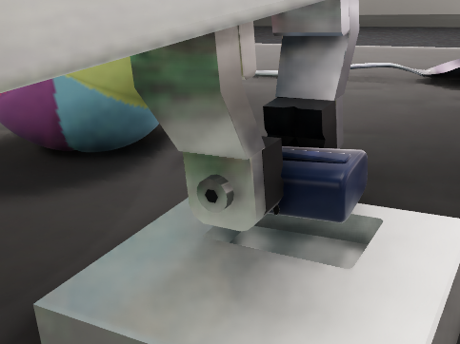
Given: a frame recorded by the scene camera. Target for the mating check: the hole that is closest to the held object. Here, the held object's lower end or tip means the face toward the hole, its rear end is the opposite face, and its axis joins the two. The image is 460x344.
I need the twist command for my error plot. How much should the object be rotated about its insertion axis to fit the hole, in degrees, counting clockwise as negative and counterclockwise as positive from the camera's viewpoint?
-4°
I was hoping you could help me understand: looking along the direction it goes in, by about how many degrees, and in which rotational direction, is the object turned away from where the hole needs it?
4° counterclockwise
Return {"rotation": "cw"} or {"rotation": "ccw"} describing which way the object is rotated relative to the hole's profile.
{"rotation": "ccw"}
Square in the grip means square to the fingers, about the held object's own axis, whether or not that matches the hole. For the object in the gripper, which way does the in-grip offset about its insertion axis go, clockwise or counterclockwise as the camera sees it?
counterclockwise
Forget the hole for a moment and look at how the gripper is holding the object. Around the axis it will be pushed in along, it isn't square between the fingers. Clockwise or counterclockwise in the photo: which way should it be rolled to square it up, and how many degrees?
clockwise, 6 degrees
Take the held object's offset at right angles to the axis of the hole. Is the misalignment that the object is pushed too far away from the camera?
Yes
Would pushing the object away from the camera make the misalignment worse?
Yes
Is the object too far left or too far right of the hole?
left
